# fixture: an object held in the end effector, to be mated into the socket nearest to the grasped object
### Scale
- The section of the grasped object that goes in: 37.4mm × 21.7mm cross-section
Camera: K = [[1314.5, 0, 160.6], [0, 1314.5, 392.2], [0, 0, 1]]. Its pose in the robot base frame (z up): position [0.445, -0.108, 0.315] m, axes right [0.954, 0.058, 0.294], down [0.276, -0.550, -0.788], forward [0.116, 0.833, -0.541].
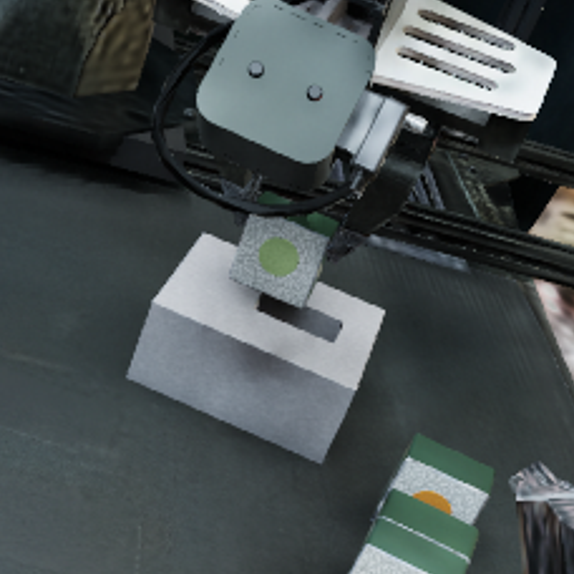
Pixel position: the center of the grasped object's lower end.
(270, 285)
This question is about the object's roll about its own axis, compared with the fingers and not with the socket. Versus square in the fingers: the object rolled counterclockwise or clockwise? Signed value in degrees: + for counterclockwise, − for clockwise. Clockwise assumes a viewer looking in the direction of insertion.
2
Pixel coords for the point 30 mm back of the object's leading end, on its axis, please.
(291, 228)
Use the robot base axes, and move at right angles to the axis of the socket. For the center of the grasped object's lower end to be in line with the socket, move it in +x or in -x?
+x
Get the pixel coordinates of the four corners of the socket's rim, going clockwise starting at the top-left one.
(264, 287), (344, 321), (334, 344), (252, 308)
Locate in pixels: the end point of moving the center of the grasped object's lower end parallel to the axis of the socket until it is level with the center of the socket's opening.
(269, 287)
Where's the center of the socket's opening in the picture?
(298, 315)
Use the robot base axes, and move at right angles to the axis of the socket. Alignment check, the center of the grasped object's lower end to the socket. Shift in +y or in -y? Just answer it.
-y
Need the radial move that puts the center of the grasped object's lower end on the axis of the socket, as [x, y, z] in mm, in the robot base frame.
[13.9, -17.3, 0.0]
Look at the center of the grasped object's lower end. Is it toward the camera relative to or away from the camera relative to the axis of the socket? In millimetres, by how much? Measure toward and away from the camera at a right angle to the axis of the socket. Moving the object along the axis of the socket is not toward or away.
Unclear from this view: somewhere between 7.0 mm away and 18.0 mm away. A closer look or another angle would help.
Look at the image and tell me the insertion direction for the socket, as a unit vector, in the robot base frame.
[0.00, 0.00, -1.00]
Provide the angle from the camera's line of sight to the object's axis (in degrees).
64°
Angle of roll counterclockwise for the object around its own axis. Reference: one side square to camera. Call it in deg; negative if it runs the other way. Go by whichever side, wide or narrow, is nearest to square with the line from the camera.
-5
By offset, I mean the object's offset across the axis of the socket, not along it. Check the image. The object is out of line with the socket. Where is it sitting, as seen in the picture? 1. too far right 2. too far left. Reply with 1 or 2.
2
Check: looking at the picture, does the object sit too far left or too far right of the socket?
Too far left
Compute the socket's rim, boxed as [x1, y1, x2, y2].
[252, 287, 344, 344]
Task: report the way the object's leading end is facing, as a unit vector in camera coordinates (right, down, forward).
[-0.28, 0.80, 0.54]
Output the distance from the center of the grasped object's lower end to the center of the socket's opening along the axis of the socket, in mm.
1.4 mm
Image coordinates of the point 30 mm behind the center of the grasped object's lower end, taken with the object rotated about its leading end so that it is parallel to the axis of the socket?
(293, 229)
